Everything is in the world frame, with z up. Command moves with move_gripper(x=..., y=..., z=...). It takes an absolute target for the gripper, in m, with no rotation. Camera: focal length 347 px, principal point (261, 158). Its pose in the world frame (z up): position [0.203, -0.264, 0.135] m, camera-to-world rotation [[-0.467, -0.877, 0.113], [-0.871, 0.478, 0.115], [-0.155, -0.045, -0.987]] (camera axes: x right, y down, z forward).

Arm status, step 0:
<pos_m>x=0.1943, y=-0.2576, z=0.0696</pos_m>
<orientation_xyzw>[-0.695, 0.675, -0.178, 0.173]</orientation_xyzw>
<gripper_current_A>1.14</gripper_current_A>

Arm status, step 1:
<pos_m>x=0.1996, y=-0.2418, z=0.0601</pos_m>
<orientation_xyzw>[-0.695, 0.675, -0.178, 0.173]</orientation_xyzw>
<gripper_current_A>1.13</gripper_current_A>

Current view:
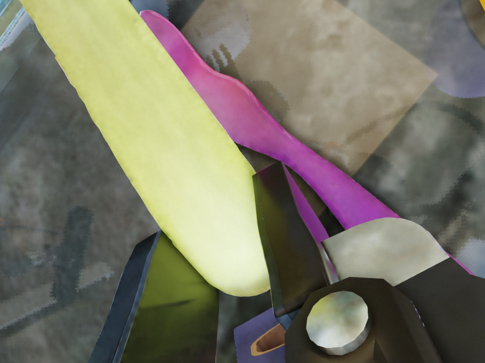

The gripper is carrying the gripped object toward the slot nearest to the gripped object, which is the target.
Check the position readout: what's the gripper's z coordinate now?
0.0601
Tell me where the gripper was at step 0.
x=0.1943, y=-0.2576, z=0.0696
